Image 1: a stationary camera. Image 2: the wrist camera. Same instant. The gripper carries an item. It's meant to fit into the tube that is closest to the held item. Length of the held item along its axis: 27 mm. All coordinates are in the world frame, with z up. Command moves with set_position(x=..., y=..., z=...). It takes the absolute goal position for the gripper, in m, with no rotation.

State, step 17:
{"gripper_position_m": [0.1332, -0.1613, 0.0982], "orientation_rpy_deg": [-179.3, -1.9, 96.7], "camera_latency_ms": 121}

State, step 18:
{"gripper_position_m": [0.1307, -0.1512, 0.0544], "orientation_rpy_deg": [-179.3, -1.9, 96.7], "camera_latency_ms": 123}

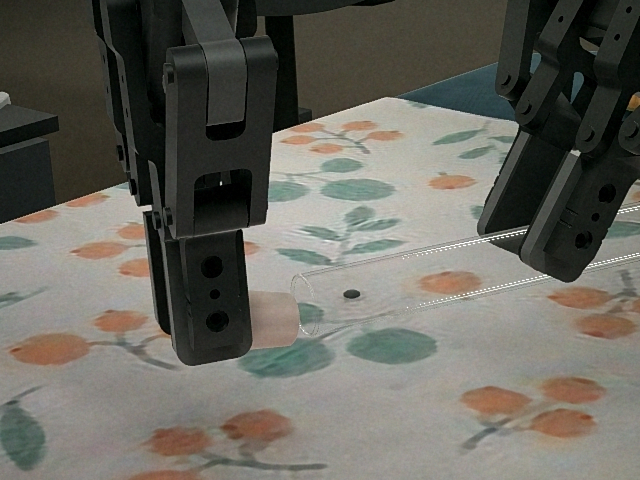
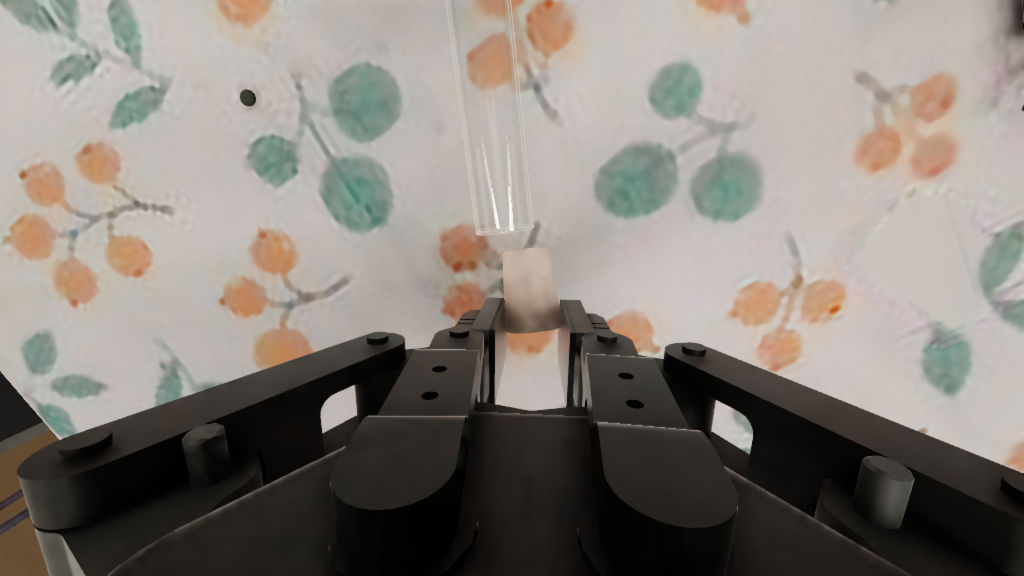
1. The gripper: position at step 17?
[0.1332, -0.1613, 0.0982]
